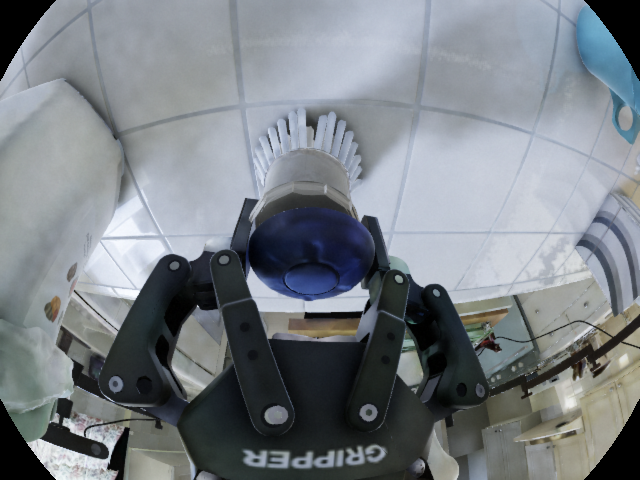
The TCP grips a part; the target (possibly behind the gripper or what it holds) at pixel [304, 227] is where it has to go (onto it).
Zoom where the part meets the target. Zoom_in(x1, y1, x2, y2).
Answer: zoom_in(200, 130, 420, 350)
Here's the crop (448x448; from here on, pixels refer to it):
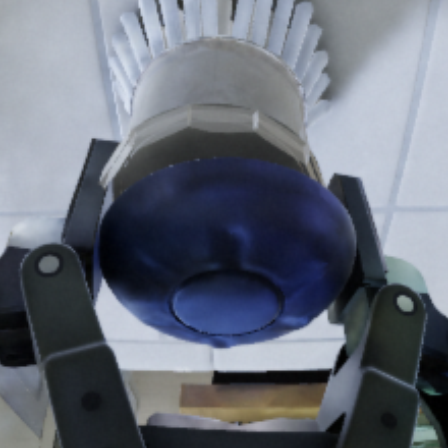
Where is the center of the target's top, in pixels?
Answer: x=213, y=197
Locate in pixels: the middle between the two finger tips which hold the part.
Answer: x=225, y=172
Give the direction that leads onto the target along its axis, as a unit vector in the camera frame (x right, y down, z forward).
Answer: [-0.01, -0.70, 0.71]
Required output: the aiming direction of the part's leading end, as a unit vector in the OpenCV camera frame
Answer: [-0.03, -0.71, 0.70]
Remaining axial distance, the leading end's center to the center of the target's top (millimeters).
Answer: 11.8 mm
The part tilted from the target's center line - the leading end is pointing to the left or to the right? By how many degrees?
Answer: Left, 1 degree
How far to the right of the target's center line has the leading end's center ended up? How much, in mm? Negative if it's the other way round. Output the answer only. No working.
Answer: +3.5
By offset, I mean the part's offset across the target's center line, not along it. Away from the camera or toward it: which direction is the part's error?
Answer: Away from the camera.
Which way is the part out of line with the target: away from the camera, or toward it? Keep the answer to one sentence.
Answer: It is out of line away from the camera.
